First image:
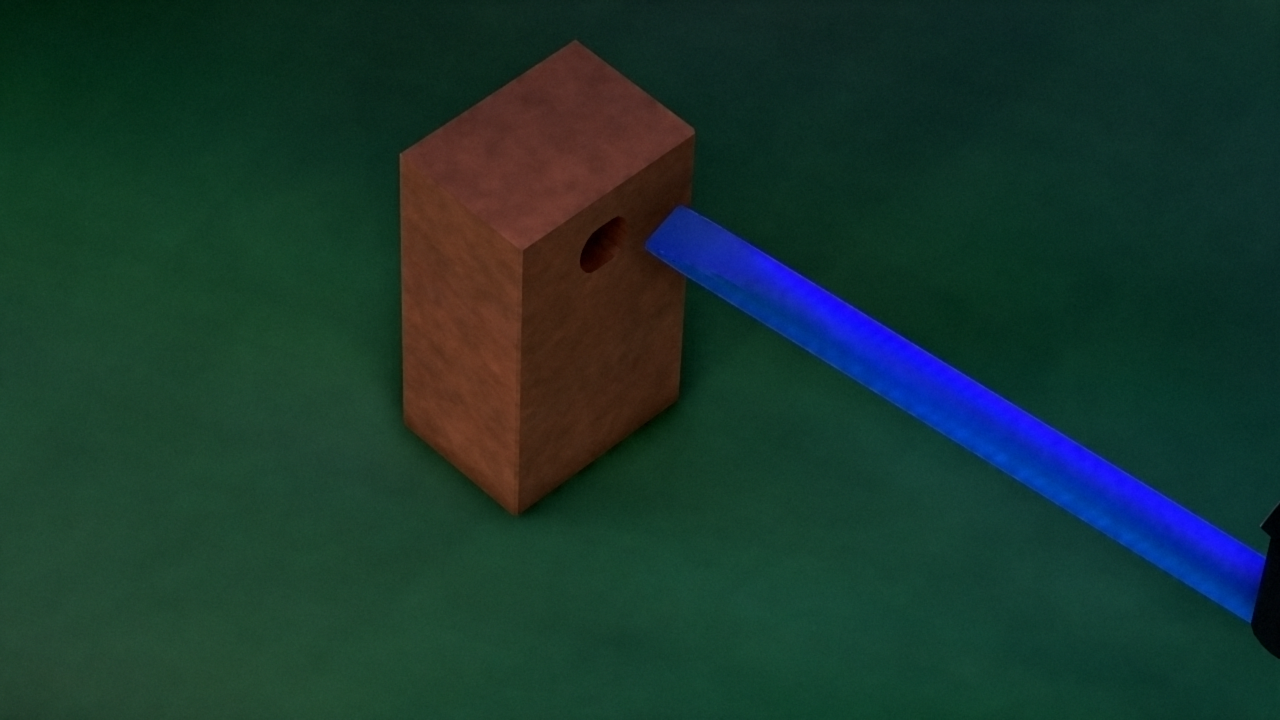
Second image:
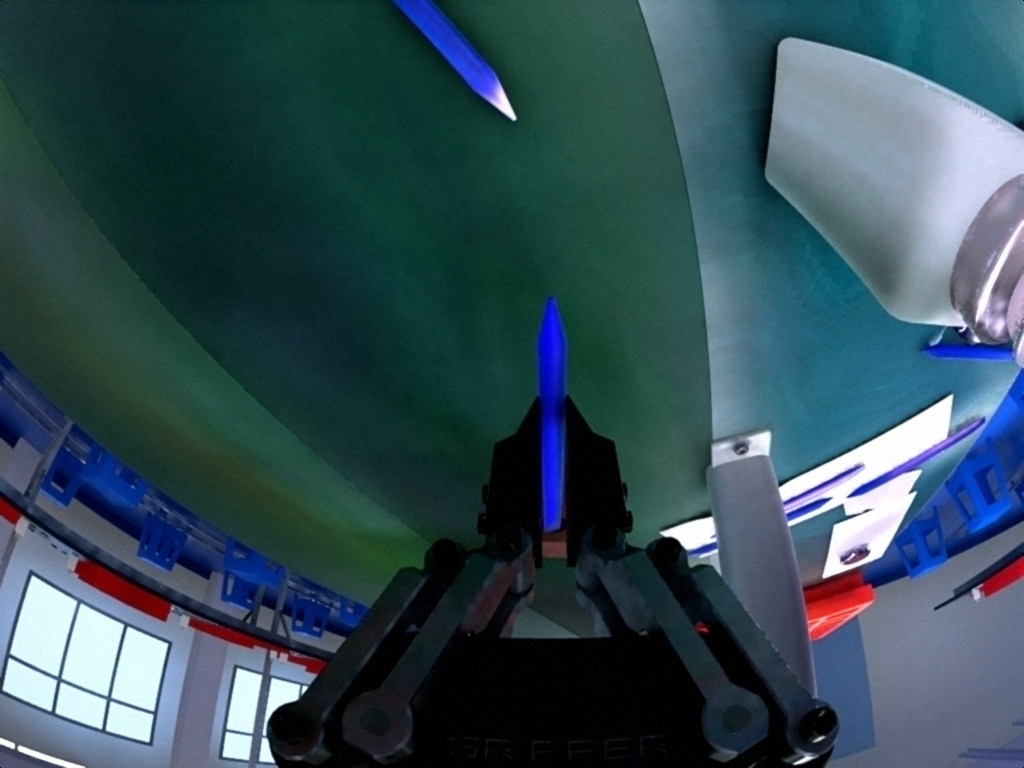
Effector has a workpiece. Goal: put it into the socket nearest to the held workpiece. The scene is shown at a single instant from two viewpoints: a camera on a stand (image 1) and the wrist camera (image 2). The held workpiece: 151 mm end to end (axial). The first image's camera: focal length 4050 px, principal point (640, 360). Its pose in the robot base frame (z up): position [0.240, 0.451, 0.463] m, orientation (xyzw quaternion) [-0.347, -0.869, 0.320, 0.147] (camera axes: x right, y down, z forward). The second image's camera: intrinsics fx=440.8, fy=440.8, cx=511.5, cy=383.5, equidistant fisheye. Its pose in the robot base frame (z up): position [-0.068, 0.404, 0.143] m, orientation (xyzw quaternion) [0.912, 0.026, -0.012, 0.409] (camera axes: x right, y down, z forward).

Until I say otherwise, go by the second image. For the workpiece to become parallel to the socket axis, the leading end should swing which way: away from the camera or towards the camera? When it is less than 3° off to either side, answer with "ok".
ok
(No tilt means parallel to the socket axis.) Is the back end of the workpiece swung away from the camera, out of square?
No
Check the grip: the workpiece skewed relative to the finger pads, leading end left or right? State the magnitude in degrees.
1° right
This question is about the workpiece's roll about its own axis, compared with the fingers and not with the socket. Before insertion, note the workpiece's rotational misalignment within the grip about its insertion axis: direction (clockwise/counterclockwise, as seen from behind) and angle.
Counterclockwise, 14°
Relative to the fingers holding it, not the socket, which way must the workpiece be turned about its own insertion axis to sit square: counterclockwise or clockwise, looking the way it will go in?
Clockwise
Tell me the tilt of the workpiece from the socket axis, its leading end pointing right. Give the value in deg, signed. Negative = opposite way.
6
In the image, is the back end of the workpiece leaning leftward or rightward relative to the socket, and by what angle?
Leftward, 6°
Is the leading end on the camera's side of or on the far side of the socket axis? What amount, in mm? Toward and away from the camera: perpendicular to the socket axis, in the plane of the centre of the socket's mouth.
7 mm to the camera's side
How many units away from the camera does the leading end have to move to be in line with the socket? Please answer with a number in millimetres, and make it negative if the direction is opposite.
7
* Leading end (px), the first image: (661, 225)
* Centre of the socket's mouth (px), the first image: (604, 244)
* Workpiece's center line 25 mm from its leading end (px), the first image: (803, 312)
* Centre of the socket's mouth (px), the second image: (558, 524)
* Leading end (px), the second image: (552, 530)
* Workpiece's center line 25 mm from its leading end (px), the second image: (552, 510)
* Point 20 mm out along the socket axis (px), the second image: (563, 509)
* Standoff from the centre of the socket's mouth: 7 mm
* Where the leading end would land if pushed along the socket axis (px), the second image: (550, 534)
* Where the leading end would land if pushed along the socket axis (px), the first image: (627, 199)
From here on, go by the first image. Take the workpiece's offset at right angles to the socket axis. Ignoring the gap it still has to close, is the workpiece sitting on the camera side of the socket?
Yes
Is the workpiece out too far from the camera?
No
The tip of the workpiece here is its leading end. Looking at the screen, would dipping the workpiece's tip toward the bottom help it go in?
No
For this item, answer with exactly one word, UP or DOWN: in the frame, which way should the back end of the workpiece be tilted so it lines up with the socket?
DOWN
